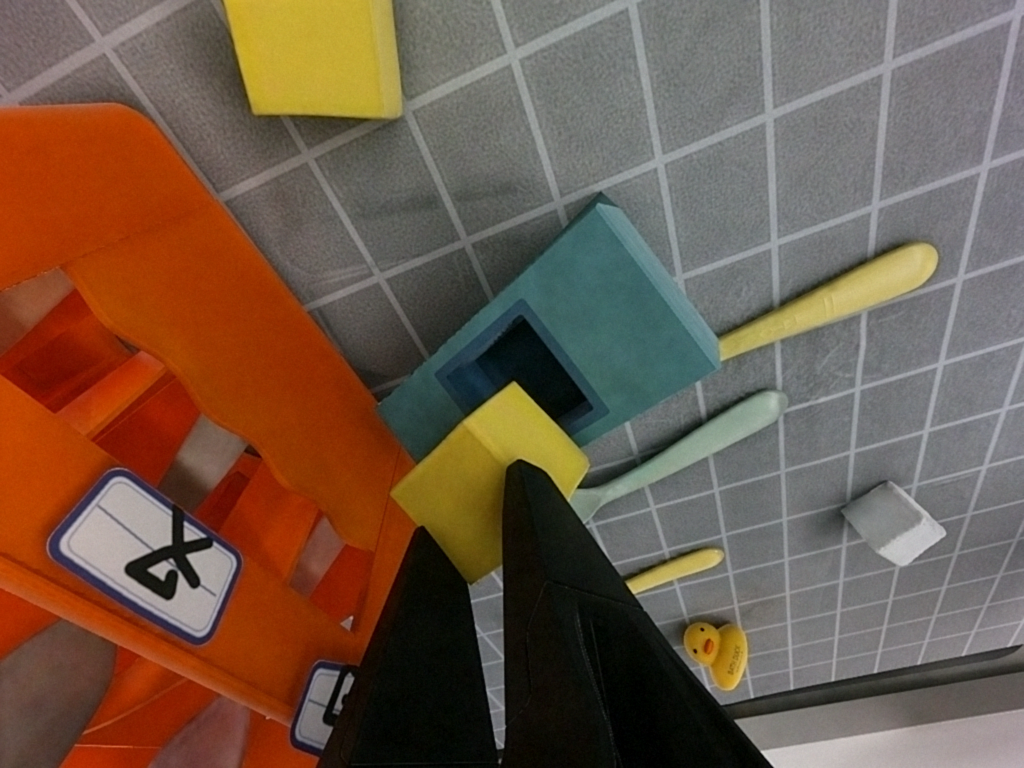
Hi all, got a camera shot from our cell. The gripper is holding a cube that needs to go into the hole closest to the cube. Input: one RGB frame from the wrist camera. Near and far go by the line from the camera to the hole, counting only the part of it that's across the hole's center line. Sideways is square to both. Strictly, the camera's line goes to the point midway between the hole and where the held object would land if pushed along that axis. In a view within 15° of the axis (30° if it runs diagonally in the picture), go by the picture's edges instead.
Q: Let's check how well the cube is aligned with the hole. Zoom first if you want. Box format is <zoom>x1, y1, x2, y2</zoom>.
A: <zoom>300, 250, 720, 670</zoom>
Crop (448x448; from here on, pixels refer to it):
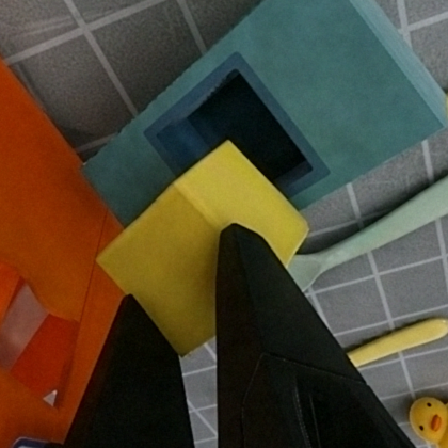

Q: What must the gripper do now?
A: Twist the cube 6 degrees clockwise, as seen from its back end. Shift the cube 13.3 mm left and 12.7 mm to the near side. Then push it straight in.

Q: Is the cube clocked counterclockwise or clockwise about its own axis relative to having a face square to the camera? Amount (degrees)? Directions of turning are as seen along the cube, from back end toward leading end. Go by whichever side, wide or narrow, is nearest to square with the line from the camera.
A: 10 degrees clockwise

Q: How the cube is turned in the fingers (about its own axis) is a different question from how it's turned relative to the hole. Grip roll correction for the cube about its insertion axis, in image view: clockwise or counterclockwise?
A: clockwise

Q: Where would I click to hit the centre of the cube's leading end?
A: (231, 214)

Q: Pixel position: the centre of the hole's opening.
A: (229, 151)

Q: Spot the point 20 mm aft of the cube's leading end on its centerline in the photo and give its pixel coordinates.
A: (203, 248)

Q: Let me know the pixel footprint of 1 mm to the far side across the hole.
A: 2.9

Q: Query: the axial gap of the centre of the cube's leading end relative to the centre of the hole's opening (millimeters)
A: 4.5

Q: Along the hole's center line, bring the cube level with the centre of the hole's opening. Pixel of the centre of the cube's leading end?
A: (236, 207)

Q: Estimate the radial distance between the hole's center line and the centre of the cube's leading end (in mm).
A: 18.4
